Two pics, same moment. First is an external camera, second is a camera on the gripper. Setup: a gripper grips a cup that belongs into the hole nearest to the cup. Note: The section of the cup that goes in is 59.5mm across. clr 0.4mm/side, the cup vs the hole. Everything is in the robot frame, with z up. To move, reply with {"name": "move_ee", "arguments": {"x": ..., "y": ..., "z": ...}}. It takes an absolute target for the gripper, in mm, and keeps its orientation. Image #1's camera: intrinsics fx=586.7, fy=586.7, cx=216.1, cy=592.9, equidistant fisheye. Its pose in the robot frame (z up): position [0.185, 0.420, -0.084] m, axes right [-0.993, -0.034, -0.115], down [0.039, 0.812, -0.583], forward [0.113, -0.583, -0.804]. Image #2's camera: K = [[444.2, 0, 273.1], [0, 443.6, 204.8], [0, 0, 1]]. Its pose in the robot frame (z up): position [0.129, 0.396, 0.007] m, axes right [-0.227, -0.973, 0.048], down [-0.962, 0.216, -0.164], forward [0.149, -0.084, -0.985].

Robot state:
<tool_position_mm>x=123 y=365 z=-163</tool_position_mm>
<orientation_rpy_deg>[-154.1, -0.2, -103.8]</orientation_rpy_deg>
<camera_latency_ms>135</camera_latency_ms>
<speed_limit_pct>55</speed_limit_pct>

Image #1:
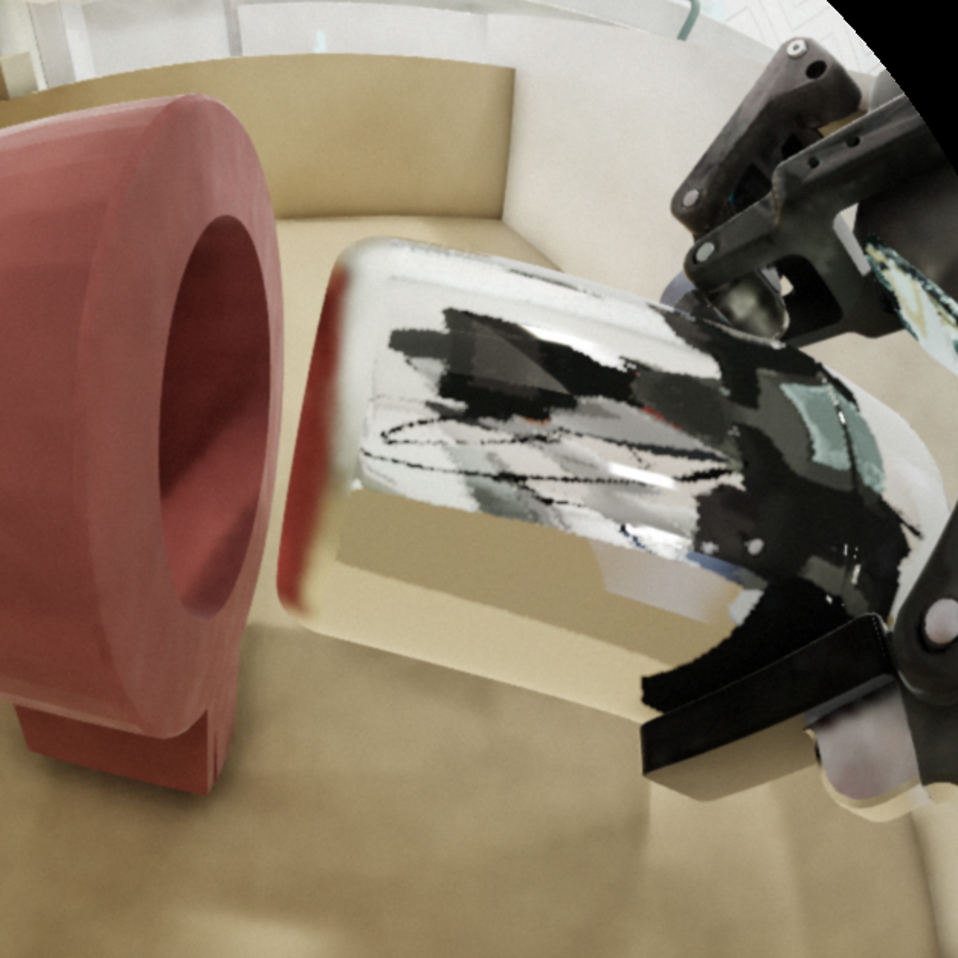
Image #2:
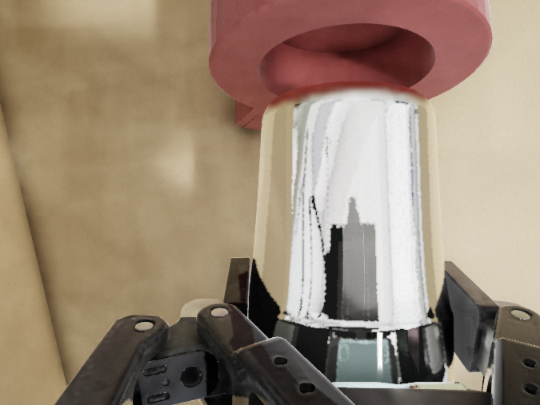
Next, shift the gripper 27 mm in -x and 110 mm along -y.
{"name": "move_ee", "arguments": {"x": 96, "y": 255, "z": -163}}
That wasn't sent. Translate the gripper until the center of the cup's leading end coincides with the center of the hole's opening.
{"name": "move_ee", "arguments": {"x": 135, "y": 363, "z": -163}}
